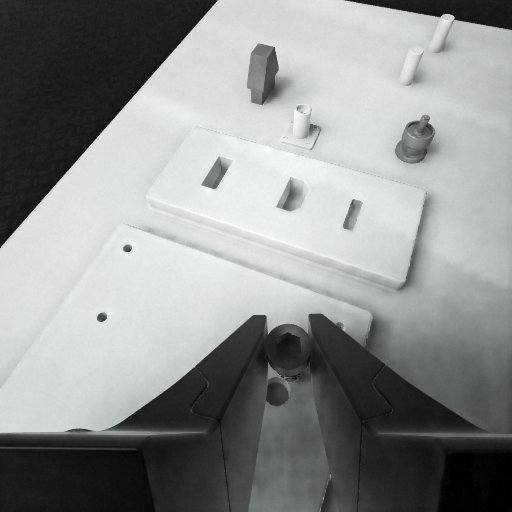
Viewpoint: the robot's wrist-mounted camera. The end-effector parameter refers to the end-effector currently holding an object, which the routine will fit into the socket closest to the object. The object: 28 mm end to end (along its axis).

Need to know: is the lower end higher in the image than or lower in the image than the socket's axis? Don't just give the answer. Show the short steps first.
Lower end at (289, 369), socket at (276, 391)
Gap along the axis ≈ 1.0 mm
Pushed straight in, it lands at (289, 369)
Its miss has a component of 21.1 px toward the top of the picture
Scale that way ≈ 3.08 px/mm
Offset = 21.1 / 3.08 = 6.9 mm
=> Higher
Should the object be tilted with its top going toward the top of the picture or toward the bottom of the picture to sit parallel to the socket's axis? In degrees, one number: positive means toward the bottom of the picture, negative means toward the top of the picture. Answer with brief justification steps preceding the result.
Lower end at (289, 369)
20 mm back along its center line: (288, 353)
If it were straight, that would be at (292, 353)
The difference has a component of 0.0 px toward the bottom of the picture
At about 3.44 px/mm, that's 0.0 / 3.44 = 0.0 mm
Its top leans asin(0.0 / 20) = 0° that way
=> 0
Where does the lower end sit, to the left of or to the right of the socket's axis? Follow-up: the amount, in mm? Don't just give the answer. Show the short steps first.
Lower end at (289, 369), socket at (276, 391)
Gap along the axis ≈ 1.0 mm
Pushed straight in, it lands at (289, 369)
Its miss has a component of 13.3 px right
Scale that way ≈ 2.97 px/mm
Offset = 13.3 / 2.97 = 4.5 mm
=> Right, 4.5 mm
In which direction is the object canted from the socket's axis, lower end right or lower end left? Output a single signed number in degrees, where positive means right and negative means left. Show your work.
Lower end at (289, 369)
20 mm back along its center line: (288, 353)
If it were straight, that would be at (292, 353)
The difference has a component of 4.3 px left
At about 3.44 px/mm, that's 4.3 / 3.44 = 1.2 mm
Its top leans asin(1.2 / 20) = 3° that way, so its lower end points right
=> 3
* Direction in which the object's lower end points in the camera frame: [0.09, 0.50, 0.86]
